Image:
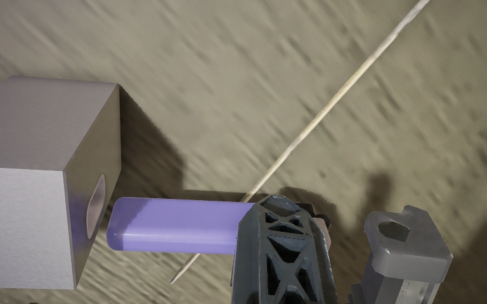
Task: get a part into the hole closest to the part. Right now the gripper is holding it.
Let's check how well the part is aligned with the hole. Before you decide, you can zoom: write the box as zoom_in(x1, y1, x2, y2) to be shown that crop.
zoom_in(40, 80, 260, 300)
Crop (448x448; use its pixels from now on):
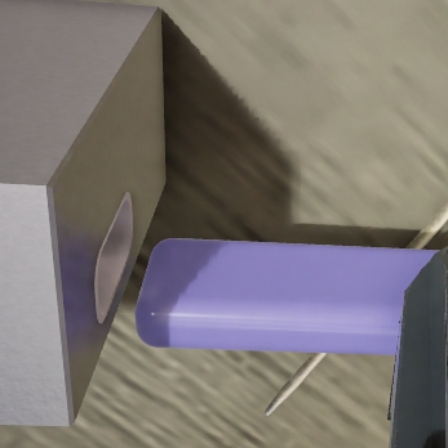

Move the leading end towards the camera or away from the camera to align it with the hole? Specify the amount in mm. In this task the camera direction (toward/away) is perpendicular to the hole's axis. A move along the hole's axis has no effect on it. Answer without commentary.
Towards, 13 mm

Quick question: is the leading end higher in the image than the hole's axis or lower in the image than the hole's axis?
Lower

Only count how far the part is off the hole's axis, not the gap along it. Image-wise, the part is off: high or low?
Low

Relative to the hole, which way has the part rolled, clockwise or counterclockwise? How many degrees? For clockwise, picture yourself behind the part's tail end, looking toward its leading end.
Counterclockwise, 7°
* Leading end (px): (143, 289)
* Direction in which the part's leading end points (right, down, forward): [-0.99, -0.06, -0.11]
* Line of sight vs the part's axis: 80°
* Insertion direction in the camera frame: [-0.99, -0.06, -0.11]
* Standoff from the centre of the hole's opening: 3 mm
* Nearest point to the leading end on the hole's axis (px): (132, 255)
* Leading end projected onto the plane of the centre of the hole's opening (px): (128, 289)
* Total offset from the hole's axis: 14 mm
